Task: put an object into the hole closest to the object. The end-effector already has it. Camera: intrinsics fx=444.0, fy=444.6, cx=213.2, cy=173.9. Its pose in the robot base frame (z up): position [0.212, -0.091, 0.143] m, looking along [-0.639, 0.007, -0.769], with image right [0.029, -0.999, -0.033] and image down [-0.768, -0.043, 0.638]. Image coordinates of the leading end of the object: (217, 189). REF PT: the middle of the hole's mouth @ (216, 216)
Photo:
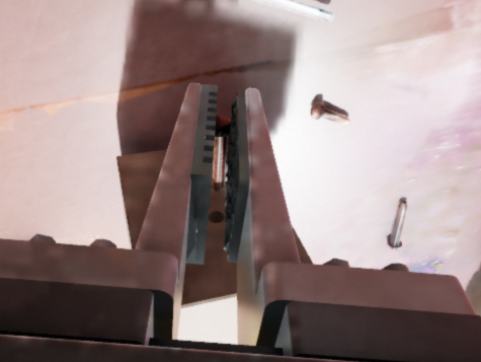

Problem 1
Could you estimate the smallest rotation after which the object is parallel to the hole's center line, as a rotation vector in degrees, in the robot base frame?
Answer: [0, 1, 0]
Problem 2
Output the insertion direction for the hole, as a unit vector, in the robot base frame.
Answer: [-1.00, 0.00, 0.00]
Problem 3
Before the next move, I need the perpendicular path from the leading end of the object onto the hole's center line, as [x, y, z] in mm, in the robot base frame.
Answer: [0.0, 0.0, -1.9]
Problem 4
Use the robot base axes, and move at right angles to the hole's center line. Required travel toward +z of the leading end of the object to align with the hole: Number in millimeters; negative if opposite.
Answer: -1.9
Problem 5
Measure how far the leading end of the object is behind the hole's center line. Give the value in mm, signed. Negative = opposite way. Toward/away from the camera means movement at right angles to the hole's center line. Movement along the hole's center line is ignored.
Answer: -1.9
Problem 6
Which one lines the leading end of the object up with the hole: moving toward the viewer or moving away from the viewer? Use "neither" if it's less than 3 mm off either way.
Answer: neither
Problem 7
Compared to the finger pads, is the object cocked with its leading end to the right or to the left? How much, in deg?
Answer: 3° right
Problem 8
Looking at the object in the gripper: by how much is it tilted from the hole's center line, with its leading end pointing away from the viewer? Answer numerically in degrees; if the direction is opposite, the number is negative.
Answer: 1
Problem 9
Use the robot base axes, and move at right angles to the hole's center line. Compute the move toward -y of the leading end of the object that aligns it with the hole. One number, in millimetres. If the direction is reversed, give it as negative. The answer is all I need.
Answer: 0.0
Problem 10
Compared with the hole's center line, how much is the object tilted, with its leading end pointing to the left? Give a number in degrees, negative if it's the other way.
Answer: 0
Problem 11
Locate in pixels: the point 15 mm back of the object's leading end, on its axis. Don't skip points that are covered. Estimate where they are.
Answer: (219, 148)
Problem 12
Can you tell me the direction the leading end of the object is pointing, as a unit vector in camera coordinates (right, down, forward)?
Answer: [-0.02, 0.76, 0.65]
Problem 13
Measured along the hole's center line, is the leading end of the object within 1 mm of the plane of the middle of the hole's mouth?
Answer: No
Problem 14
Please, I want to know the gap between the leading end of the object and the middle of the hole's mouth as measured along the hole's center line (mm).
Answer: 13.3
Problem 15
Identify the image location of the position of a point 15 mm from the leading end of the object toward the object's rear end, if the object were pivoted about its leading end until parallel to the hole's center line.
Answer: (219, 148)
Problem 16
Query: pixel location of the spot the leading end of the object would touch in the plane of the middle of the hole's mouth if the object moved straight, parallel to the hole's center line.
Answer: (215, 221)
